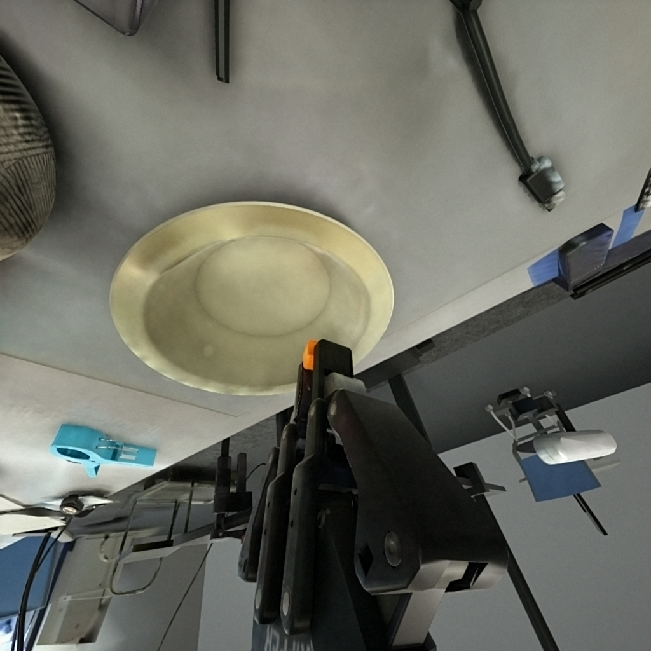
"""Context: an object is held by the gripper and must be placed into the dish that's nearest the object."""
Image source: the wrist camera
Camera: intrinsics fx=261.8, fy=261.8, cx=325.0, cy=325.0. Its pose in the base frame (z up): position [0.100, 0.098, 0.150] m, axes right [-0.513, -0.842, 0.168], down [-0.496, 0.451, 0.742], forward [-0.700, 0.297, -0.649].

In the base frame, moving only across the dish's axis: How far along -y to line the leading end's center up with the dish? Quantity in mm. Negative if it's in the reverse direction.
-23.3
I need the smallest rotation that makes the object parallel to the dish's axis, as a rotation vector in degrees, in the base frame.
[3, 0, 0]
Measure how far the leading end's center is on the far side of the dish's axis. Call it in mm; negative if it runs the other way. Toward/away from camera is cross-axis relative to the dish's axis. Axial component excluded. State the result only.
+4.8
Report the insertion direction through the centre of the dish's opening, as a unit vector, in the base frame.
[0.00, 0.00, -1.00]
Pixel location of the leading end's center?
(321, 348)
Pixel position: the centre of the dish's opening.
(269, 333)
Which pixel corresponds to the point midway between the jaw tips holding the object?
(324, 356)
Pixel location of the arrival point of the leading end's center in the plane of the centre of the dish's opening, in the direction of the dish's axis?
(318, 332)
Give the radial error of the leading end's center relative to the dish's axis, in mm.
30.9
